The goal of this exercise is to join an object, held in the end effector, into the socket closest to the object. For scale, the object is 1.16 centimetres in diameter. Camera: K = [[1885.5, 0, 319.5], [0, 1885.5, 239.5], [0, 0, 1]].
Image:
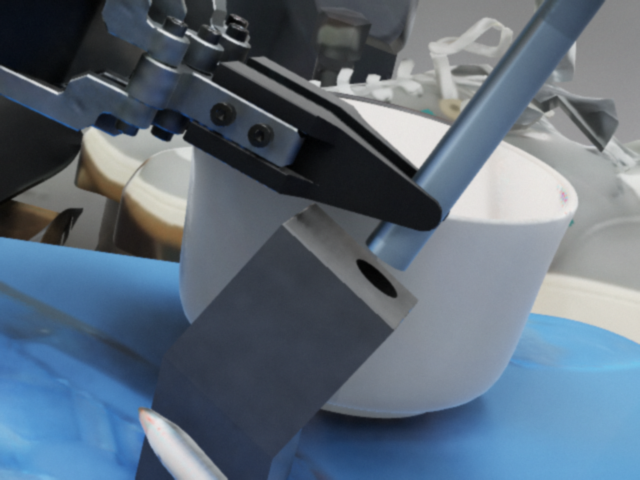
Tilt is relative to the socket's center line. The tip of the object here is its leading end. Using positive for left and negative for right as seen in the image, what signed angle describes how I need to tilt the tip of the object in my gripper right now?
6.3°

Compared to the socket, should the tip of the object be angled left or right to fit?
Left.

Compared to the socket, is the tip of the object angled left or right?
Right.

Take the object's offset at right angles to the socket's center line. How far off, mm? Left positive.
2.1 mm

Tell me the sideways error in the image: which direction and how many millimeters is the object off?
Left, 2.1 mm
